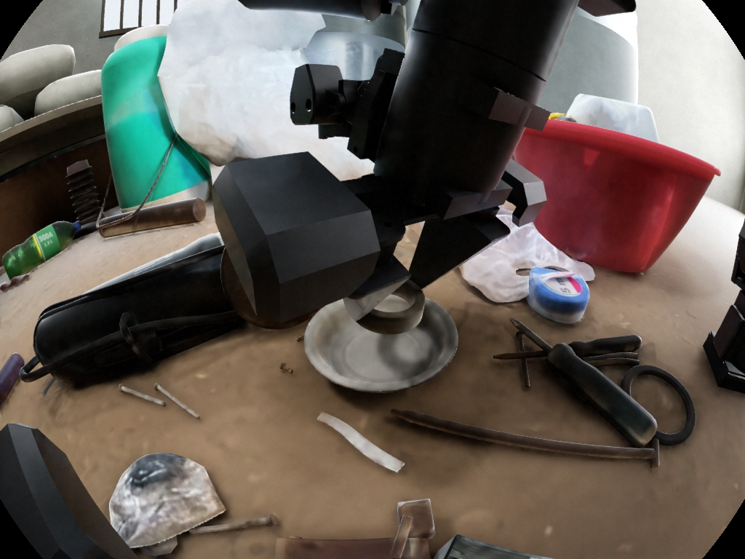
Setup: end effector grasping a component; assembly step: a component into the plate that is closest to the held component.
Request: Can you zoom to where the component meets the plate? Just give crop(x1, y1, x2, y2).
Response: crop(220, 190, 530, 500)
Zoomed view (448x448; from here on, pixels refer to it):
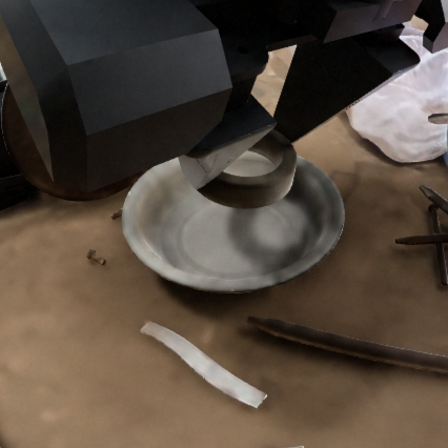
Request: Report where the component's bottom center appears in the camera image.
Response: (240, 173)
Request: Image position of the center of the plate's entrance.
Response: (232, 202)
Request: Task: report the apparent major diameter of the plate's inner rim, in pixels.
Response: 207
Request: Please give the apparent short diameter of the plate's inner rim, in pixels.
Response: 136
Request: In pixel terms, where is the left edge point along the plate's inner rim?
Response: (130, 203)
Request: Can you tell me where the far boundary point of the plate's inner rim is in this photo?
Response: (231, 146)
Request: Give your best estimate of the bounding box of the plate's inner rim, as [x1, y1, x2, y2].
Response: [129, 145, 336, 282]
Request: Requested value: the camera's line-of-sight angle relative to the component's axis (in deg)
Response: 50
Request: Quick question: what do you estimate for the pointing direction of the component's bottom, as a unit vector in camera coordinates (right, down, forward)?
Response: [-0.07, 0.83, 0.56]
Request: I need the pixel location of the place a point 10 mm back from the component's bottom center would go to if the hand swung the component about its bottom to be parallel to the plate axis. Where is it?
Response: (240, 155)
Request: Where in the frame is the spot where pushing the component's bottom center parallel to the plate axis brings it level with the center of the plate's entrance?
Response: (241, 190)
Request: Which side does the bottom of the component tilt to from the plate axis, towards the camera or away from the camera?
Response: Away
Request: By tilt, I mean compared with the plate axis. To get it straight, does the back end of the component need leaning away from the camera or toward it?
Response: Away from the camera
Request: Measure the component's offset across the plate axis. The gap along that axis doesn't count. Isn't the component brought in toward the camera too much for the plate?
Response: No
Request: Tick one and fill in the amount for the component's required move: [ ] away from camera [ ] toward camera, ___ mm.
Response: Toward camera, 8.6 mm
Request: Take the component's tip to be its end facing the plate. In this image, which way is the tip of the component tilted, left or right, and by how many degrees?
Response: Left, 6 degrees
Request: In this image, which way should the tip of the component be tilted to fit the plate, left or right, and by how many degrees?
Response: Right, 6 degrees
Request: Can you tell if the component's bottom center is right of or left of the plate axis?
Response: Right
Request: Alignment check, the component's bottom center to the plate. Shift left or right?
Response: Left
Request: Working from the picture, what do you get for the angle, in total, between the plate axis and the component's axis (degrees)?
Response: 7
